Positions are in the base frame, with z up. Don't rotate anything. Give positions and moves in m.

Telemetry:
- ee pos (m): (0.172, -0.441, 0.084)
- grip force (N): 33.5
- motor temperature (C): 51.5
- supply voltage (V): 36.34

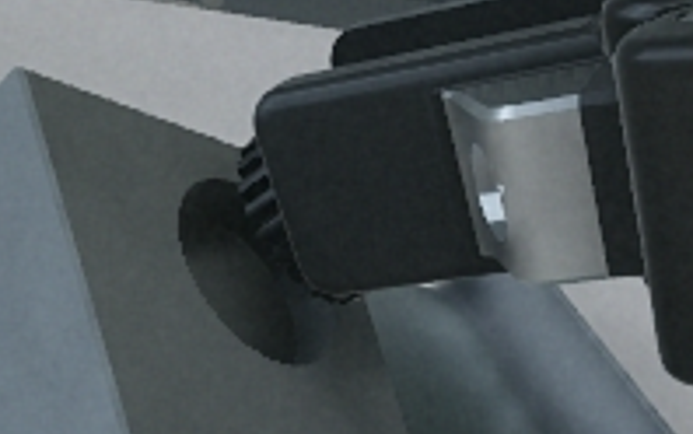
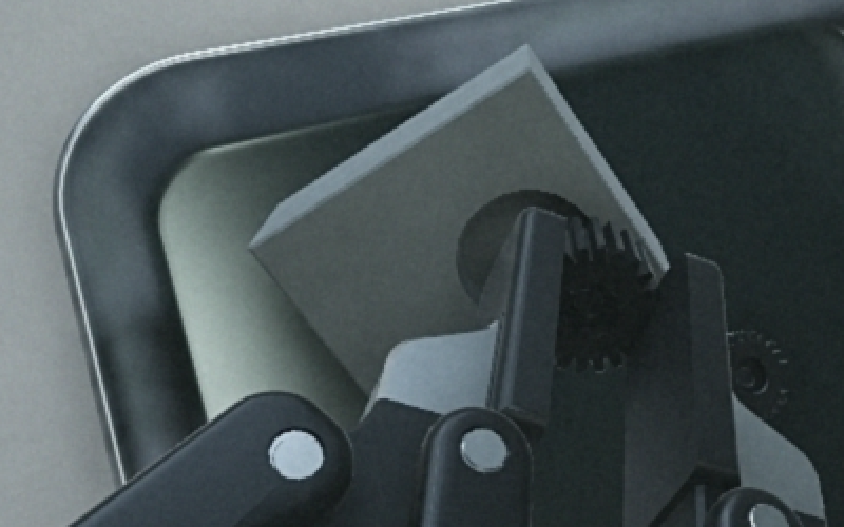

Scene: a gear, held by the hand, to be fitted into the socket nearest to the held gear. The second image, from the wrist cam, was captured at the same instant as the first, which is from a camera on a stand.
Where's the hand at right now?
(0.172, -0.441, 0.084)
